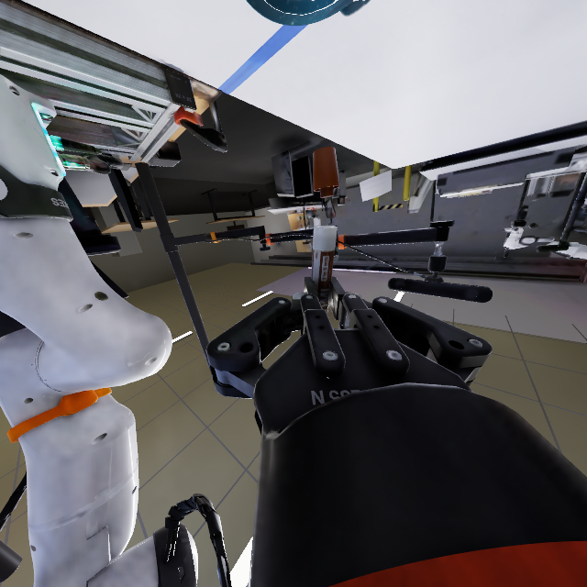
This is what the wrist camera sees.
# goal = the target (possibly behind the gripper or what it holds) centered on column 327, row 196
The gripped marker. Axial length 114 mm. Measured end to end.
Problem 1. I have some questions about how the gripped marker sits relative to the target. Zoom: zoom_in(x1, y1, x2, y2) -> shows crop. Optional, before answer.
zoom_in(280, 160, 380, 260)
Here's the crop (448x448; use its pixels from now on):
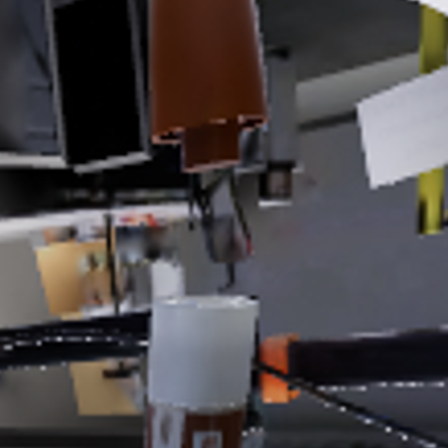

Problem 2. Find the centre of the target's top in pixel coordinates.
[211, 166]

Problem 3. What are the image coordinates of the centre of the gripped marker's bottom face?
[205, 299]

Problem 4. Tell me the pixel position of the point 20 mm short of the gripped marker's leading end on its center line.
[195, 416]

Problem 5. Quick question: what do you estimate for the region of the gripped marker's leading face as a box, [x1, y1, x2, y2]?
[152, 294, 258, 305]

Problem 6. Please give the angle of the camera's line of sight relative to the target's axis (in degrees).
85.1 degrees

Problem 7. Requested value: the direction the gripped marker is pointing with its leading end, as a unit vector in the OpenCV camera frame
[0.02, -0.90, -0.43]

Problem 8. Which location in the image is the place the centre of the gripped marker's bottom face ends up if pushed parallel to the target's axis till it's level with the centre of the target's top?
[195, 169]

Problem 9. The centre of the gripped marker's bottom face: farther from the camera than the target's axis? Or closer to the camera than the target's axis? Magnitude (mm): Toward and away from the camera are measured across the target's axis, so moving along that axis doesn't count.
Can't tell exactly from this view: somewhere between 13.0 mm closer and 15.0 mm farther. I'd look again from closer, or from another side.

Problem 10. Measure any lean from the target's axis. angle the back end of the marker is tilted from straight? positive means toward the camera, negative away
-3.2°

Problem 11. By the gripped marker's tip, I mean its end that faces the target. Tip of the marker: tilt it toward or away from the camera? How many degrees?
Away, 3.2°

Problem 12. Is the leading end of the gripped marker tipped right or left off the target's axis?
Right

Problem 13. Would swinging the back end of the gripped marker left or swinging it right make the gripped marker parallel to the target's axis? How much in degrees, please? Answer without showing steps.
Right, 9.3 degrees
